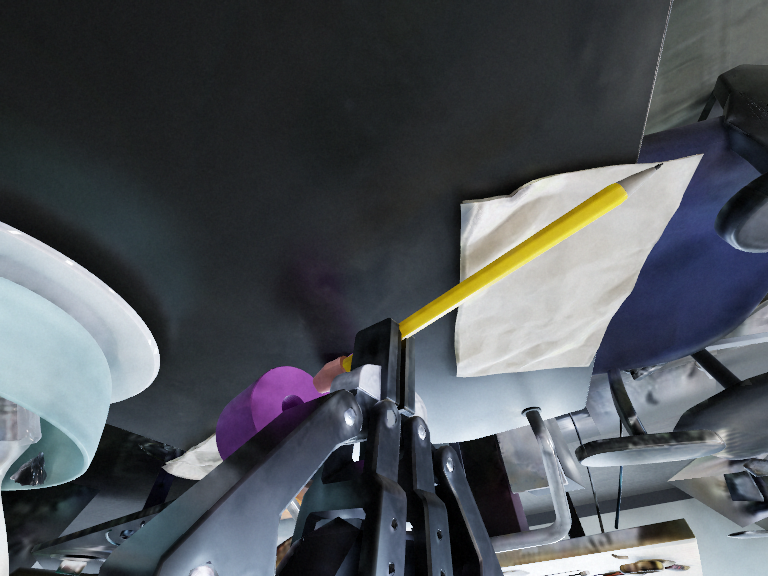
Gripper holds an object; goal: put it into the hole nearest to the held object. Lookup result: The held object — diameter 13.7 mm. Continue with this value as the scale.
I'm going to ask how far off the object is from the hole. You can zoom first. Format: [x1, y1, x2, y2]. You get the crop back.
[250, 320, 370, 440]
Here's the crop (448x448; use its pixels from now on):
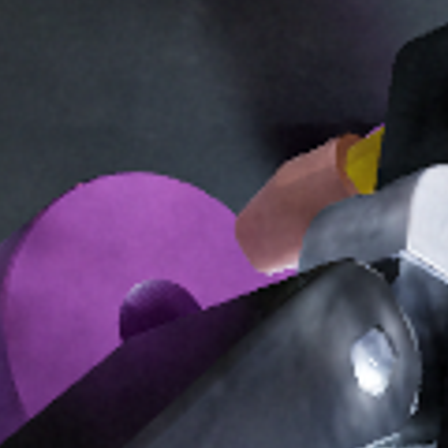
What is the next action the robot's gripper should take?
Swing the object's rear end 7.0° toward the viewer, pivoting on its leading end. Move the object 3 mm toward the bottom of the picture. Then push it straight in.
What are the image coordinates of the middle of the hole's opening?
(164, 328)
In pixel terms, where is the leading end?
(248, 248)
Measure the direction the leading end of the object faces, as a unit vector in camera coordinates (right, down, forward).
[-0.76, 0.55, 0.36]
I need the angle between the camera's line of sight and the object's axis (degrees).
50.0°
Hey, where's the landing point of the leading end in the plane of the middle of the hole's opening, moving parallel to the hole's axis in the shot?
(152, 313)
